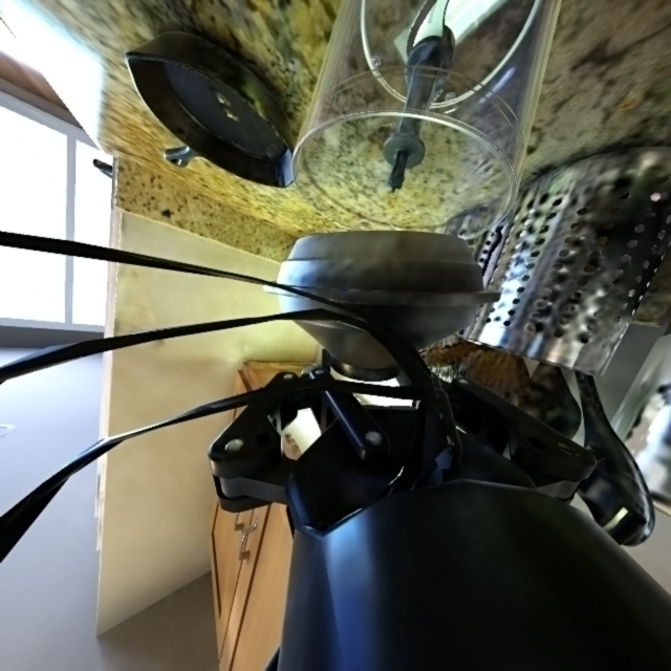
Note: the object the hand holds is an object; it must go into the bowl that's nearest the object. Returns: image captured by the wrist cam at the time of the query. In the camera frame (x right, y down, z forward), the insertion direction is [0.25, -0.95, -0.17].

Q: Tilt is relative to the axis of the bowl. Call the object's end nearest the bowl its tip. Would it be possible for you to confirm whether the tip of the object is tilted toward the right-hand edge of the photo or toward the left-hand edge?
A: It is tilted toward the left-hand edge.
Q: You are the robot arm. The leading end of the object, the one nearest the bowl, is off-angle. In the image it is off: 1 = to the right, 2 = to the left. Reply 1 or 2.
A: 2
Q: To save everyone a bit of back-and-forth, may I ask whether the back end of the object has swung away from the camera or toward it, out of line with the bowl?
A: Away
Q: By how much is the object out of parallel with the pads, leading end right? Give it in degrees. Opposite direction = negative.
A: -1
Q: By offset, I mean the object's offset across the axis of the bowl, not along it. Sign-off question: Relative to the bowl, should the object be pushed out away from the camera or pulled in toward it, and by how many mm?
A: Out away from the camera, 12 mm
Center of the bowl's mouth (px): (389, 206)
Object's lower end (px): (375, 246)
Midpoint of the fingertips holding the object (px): (361, 358)
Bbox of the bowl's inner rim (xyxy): [296, 114, 509, 243]
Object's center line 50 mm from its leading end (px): (369, 320)
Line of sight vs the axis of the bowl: 65°
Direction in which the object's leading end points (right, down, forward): [0.03, -0.95, -0.31]
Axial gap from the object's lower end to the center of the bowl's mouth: 30 mm
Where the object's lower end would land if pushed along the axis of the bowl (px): (389, 196)
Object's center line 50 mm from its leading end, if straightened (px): (355, 319)
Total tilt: 15°
